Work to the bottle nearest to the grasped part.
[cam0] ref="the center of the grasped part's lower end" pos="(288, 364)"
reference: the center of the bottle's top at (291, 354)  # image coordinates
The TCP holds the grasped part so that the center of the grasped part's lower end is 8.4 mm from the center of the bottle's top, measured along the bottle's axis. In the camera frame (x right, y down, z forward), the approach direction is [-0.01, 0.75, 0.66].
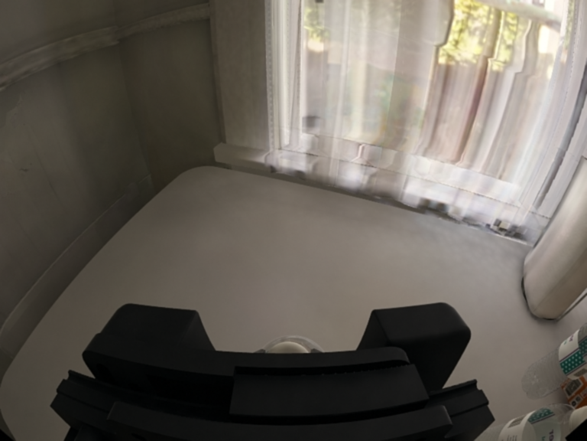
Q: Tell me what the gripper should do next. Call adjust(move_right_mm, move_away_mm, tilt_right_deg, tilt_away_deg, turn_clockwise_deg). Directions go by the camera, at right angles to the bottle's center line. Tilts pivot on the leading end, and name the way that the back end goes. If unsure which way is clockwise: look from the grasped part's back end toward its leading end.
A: adjust(2.4, 9.6, 0, 23, 0)
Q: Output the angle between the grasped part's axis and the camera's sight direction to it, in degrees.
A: 5
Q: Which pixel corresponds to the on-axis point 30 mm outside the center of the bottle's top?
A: (291, 336)
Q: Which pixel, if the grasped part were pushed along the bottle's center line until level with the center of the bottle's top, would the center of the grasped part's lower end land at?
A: (288, 368)
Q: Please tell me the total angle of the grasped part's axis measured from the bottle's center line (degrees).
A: 23
